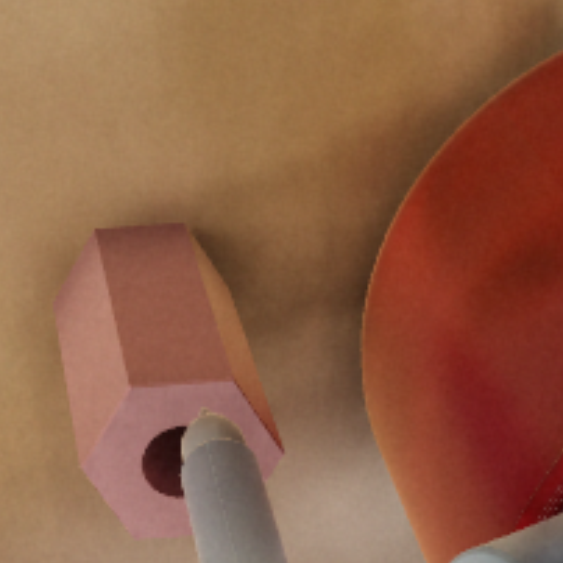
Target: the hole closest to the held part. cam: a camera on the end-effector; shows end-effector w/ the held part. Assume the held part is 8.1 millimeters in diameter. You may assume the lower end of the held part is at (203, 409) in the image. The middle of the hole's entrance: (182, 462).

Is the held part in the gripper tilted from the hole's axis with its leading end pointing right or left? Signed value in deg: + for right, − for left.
1
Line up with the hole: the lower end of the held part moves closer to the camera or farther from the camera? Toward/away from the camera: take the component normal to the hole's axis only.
Farther
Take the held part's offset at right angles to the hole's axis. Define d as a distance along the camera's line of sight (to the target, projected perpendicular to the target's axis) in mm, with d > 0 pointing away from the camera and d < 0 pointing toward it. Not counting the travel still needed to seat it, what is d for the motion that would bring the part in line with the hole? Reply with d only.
7.9
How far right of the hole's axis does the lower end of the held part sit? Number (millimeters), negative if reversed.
3.7
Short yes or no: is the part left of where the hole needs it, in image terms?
No
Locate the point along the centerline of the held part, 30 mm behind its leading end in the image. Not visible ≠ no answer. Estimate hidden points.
(241, 554)
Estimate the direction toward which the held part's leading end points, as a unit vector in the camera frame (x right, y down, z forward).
[0.01, -0.50, 0.87]
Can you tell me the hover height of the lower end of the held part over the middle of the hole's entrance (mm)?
3.7 mm
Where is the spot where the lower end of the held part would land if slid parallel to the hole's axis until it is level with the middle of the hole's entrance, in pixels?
(199, 393)
